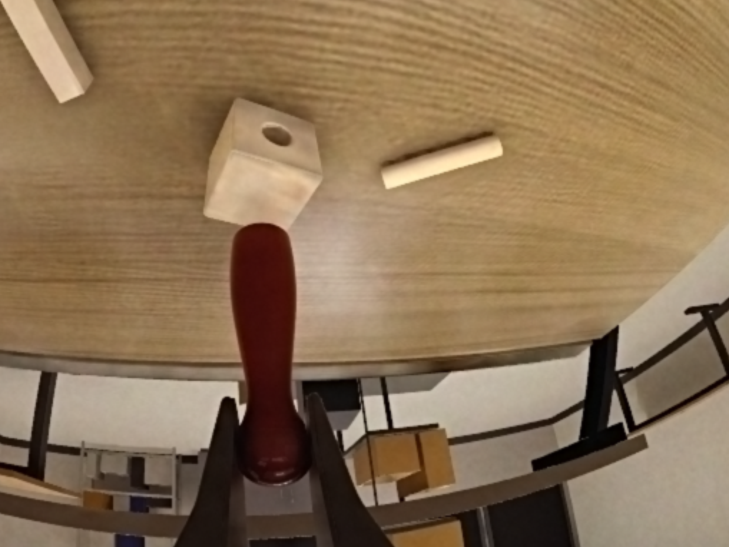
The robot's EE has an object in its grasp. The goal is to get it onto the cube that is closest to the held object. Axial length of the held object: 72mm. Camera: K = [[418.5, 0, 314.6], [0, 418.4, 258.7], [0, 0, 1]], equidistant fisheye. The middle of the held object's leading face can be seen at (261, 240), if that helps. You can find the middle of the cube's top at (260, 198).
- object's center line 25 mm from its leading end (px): (263, 311)
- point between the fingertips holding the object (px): (274, 408)
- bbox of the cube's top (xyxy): [202, 150, 324, 237]
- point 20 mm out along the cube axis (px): (261, 249)

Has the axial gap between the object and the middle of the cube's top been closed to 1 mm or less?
no
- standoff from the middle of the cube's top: 10.5 mm
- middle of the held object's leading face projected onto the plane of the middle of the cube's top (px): (260, 215)
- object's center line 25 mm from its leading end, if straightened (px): (262, 312)

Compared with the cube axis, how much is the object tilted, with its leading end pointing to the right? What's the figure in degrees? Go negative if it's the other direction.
-1

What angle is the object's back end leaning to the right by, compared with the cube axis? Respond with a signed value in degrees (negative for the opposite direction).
+1

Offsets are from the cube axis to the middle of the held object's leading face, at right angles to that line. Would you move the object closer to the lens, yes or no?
Yes

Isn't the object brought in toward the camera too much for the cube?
No

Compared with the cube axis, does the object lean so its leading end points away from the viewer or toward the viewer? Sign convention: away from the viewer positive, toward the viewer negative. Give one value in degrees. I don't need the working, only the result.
+1
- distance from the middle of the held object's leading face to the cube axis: 7.6 mm
